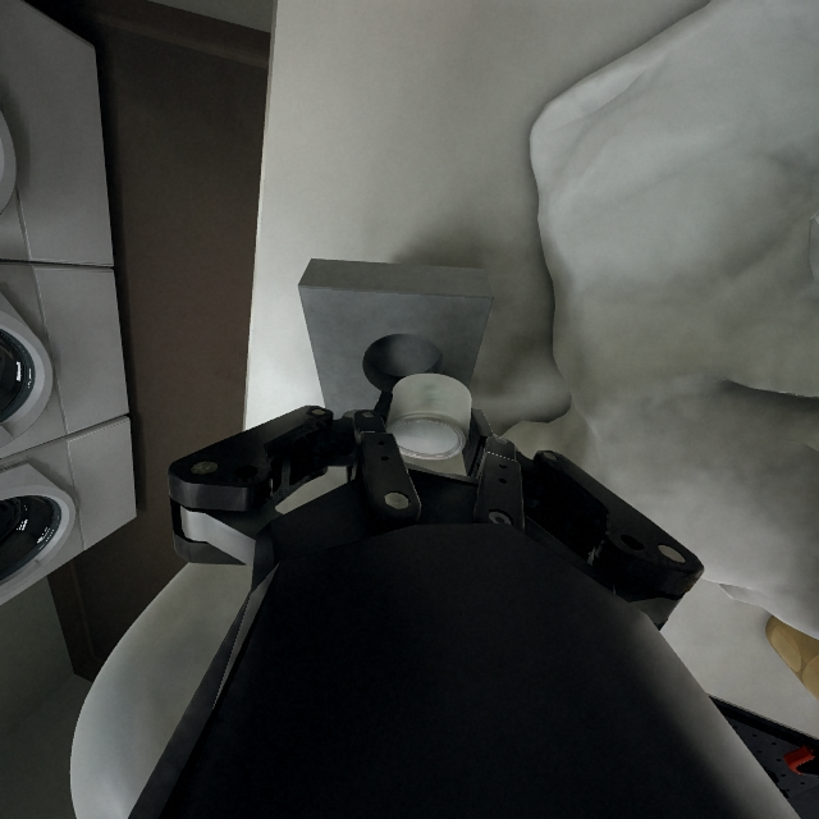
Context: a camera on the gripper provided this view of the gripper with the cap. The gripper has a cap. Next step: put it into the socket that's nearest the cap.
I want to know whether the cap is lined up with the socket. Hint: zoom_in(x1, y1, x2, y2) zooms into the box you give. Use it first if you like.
zoom_in(310, 290, 530, 510)
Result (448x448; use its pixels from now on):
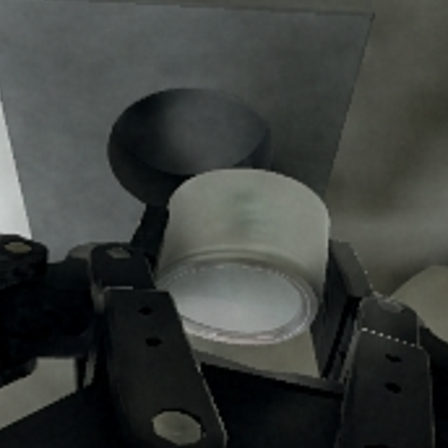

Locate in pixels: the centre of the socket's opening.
(190, 157)

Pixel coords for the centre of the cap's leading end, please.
(247, 223)

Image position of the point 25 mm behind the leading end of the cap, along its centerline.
(237, 300)

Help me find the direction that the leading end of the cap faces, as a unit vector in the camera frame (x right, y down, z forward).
[0.13, -0.79, 0.59]

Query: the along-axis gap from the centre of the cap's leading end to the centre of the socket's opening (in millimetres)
13.7 mm

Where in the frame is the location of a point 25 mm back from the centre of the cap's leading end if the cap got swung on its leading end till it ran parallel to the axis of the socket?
(250, 297)

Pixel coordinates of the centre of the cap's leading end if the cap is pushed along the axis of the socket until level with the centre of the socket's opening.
(245, 188)

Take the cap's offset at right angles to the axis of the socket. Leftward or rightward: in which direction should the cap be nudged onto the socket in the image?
Leftward

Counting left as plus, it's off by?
-15.4 mm

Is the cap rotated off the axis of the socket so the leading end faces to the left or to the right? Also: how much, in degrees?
right, 7°

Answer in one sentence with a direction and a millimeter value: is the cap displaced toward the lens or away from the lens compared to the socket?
It is displaced 11.9 mm away from the lens.

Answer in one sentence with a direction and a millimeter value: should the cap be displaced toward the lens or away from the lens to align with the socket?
It should be displaced 11.9 mm toward the lens.

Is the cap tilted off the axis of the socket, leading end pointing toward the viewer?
yes

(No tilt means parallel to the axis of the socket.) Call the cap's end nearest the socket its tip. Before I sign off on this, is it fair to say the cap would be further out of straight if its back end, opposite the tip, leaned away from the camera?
Yes

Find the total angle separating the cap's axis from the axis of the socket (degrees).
8°

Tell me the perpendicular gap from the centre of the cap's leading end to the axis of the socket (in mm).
19.4 mm
